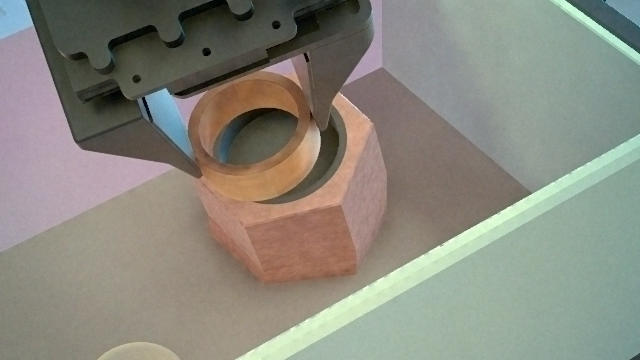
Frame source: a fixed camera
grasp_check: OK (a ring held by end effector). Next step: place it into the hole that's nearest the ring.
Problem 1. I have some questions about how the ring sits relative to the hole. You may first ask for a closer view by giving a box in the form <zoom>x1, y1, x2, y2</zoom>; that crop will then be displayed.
<zoom>140, 50, 450, 360</zoom>
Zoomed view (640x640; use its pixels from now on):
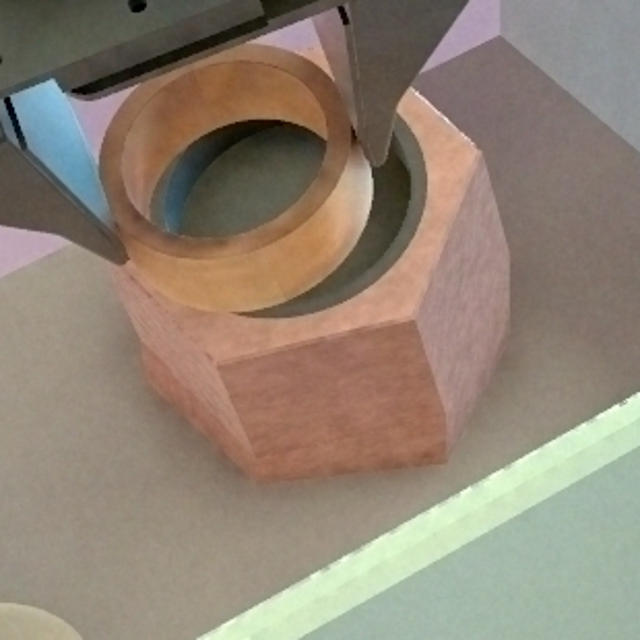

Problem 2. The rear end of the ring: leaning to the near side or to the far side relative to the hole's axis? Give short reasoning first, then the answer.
Leading end at [248, 204]
10 mm back along its center line: [232, 169]
If it were straight, that would be at [234, 170]
The difference has a component of 2.1 px to the far side
At about 5.28 px/mm, that's 2.1 / 5.28 = 0.4 mm
Its rear end leans asin(0.4 / 10) = 2° that way, so its leading end points to the near side
Answer: Far side

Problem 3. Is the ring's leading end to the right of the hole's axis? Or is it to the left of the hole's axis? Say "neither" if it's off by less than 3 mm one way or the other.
Left

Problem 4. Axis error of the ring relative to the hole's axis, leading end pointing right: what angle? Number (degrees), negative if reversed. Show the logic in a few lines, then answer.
Leading end at [248, 204]
10 mm back along its center line: [232, 169]
If it were straight, that would be at [234, 170]
The difference has a component of 1.7 px left
At about 6.43 px/mm, that's 1.7 / 6.43 = 0.3 mm
Its rear end leans asin(0.3 / 10) = 2° that way, so its leading end points right
Answer: 2

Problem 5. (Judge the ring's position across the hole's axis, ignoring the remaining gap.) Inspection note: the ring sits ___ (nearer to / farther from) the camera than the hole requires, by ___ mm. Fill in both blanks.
Nearer to, 17.1 mm

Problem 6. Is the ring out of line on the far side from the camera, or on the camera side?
On the camera side, 17.1 mm.
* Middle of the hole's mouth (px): [287, 195]
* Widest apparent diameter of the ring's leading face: 257 px
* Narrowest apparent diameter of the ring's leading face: 206 px
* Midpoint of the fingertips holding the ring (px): [231, 182]
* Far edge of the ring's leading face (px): [212, 109]
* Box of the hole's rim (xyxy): [165, 91, 410, 304]
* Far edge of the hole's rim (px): [251, 100]
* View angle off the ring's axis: 37°
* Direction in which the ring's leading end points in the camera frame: [0.21, 0.53, 0.82]
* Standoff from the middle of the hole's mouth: 27.0 mm
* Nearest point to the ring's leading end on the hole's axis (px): [255, 107]
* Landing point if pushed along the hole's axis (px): [281, 289]
